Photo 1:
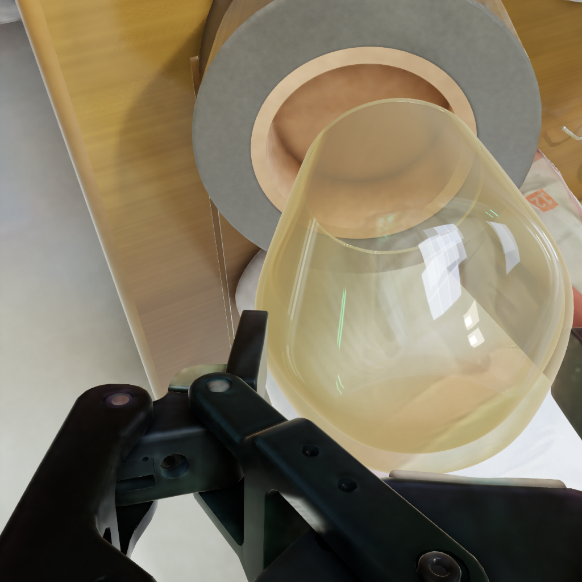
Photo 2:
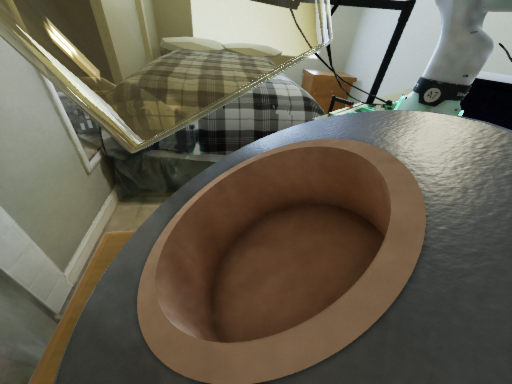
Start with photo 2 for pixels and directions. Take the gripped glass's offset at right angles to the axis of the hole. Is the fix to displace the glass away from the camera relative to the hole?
No
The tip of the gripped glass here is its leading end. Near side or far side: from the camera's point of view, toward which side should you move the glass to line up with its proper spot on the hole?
Near side
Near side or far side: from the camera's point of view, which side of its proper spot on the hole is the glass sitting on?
Far side
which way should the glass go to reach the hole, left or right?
left
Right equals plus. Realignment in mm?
-9.8 mm
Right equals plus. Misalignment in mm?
9.8 mm
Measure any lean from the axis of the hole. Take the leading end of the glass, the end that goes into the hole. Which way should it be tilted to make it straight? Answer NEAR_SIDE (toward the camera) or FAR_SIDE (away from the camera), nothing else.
FAR_SIDE
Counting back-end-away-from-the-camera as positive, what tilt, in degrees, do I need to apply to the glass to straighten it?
-4.1 degrees
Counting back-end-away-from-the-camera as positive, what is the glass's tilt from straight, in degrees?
4.1 degrees
